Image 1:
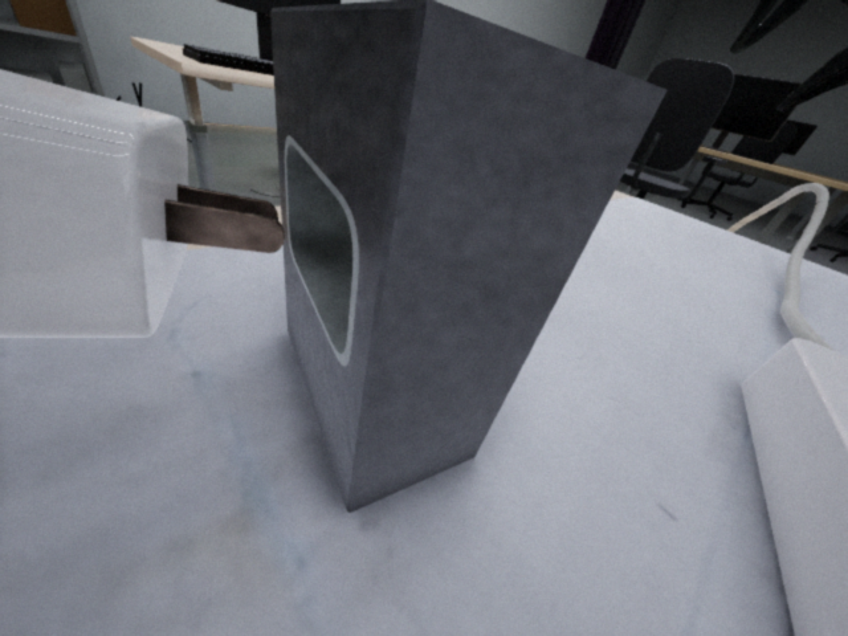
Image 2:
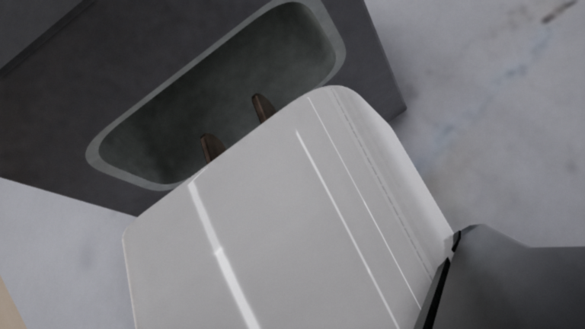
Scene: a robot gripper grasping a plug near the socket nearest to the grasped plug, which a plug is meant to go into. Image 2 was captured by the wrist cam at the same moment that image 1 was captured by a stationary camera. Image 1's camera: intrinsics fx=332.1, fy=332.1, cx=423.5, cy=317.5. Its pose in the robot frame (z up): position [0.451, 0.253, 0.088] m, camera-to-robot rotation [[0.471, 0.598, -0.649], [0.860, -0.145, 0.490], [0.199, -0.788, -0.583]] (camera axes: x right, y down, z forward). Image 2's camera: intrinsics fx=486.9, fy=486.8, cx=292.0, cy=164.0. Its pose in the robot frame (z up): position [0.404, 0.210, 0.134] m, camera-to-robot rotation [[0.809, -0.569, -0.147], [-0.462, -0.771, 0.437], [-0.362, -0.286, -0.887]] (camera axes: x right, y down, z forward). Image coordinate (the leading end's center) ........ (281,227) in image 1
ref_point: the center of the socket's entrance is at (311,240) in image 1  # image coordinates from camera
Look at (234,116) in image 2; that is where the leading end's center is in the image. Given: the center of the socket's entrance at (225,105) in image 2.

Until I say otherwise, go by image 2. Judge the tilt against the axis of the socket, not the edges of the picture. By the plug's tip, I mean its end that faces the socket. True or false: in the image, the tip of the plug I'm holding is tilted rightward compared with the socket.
True

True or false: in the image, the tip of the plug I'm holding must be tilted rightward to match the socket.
False

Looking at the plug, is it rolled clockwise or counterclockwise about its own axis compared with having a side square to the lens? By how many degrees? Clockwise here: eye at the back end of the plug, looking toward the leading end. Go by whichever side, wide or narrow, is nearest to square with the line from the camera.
27° counterclockwise

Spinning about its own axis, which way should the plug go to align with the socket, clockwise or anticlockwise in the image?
It should go clockwise.

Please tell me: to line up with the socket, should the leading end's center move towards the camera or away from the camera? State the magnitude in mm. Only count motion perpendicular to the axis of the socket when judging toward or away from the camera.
4 mm away

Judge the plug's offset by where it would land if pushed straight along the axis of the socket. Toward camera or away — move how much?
4 mm away from the camera.

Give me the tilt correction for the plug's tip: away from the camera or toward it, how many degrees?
Toward the camera, 7°

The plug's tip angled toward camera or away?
away
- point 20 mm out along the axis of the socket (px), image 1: (199,243)
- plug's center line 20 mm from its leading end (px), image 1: (149,207)
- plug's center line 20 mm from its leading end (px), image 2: (265,201)
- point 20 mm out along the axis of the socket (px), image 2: (268,182)
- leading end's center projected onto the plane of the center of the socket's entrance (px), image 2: (222,93)
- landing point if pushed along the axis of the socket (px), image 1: (313,227)
